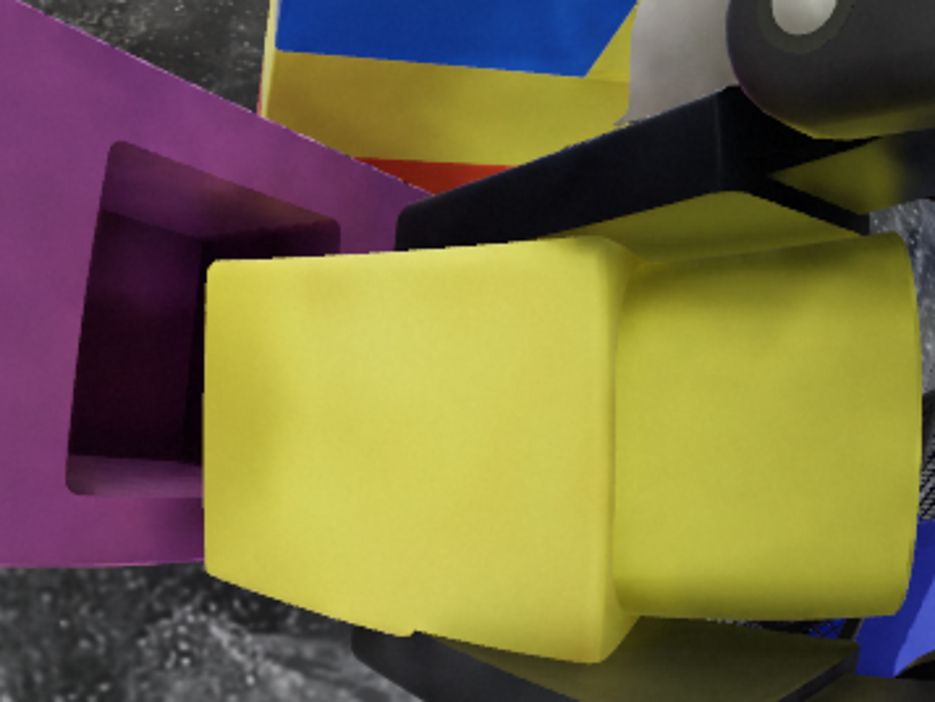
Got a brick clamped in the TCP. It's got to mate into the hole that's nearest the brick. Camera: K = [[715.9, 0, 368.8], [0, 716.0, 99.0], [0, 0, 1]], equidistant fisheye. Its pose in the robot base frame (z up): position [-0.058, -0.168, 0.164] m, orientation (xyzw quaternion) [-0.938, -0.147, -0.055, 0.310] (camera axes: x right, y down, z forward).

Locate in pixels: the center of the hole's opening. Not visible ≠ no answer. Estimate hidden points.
[224, 339]

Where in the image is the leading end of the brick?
[311, 412]

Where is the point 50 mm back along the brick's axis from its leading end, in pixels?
[805, 423]

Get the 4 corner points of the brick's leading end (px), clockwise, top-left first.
[205, 259], [393, 279], [392, 517], [203, 578]

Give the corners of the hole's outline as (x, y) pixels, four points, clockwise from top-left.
[111, 135], [341, 221], [323, 492], [63, 494]

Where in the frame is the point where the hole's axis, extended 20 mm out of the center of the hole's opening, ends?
[371, 340]

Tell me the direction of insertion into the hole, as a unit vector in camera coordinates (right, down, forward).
[-0.78, 0.22, 0.59]

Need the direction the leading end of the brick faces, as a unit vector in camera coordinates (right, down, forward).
[-0.81, 0.18, 0.56]

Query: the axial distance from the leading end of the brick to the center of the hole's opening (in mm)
5 mm

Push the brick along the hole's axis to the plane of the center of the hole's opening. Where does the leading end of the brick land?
[281, 409]

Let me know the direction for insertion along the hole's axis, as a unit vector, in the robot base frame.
[-0.67, 0.00, -0.75]

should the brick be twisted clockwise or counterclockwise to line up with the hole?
clockwise

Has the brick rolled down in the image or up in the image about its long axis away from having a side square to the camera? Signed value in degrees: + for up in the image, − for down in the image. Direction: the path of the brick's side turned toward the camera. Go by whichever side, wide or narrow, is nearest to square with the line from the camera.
-10

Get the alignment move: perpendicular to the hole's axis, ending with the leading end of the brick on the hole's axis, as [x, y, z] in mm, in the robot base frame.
[-8.2, 4.0, 7.3]

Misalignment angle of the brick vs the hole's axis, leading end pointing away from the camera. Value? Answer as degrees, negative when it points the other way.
-3

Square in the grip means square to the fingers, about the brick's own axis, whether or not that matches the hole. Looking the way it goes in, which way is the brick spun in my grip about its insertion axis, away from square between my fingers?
Counterclockwise

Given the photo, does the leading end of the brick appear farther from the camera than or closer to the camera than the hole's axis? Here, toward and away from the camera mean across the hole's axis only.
farther

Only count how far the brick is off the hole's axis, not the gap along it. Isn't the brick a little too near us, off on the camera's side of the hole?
No

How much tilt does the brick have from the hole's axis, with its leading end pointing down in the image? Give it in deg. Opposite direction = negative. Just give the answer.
-1

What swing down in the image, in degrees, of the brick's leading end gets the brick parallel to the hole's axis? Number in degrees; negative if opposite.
1

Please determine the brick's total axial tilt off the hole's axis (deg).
3°
